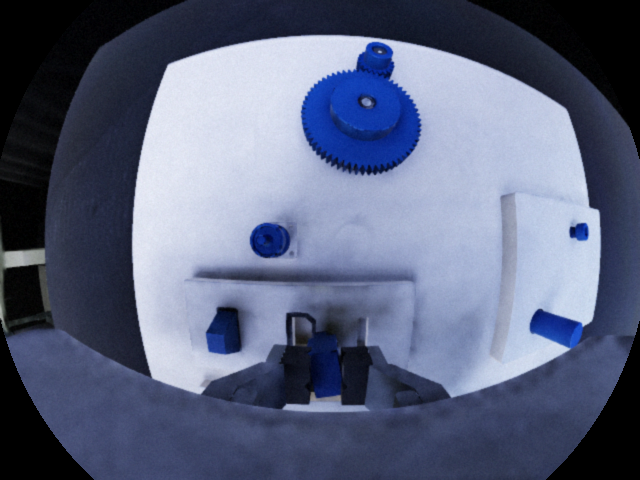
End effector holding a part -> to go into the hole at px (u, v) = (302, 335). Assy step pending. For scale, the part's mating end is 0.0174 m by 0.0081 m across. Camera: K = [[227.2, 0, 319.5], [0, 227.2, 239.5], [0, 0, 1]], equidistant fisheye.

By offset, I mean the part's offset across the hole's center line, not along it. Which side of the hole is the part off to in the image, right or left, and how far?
Right, 12.0 mm

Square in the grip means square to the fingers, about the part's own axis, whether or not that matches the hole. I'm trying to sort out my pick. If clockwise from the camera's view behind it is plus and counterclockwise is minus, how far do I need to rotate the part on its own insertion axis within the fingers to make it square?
11.0°

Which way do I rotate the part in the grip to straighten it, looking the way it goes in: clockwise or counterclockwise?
clockwise

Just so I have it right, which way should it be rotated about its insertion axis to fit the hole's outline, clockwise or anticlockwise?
Clockwise

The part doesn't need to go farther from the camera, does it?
No, it doesn't.
